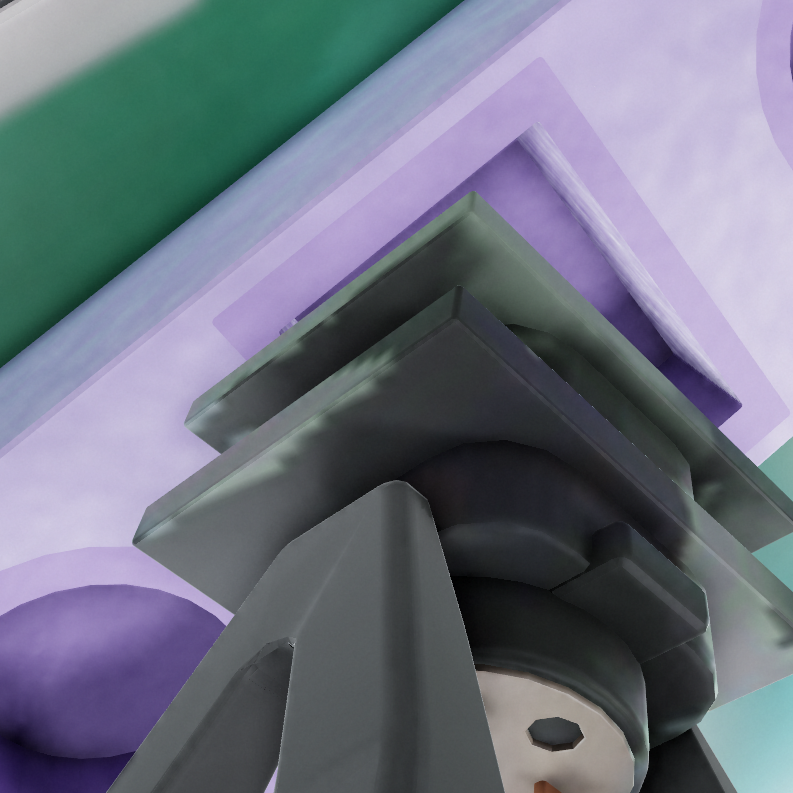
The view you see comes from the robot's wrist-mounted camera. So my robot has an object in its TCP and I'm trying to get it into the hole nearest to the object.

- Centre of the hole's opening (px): (528,371)
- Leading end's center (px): (497,452)
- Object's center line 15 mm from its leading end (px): (488,563)
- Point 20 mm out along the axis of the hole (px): (579,429)
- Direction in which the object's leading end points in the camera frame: [0.06, -0.53, 0.85]
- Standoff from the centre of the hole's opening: 2.90 cm
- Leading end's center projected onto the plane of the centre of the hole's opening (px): (435,362)

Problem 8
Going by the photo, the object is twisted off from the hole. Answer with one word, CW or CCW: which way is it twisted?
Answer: CCW

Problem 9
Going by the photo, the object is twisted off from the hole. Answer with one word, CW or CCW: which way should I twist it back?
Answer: CW

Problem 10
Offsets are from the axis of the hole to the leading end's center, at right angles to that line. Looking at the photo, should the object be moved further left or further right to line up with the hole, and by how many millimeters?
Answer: Further right, 13.0 mm

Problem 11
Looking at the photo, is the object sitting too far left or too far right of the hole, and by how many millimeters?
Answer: Too far left, 13.0 mm

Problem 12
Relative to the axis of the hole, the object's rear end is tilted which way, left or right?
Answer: Left

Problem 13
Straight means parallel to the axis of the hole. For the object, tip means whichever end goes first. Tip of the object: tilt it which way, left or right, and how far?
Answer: 19° to the left

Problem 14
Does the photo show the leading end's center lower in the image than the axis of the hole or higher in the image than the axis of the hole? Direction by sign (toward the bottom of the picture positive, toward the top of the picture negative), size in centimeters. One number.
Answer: -0.27

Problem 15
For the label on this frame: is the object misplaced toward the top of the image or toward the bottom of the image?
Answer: Top

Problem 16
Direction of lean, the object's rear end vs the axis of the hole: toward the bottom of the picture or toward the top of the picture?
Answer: Down
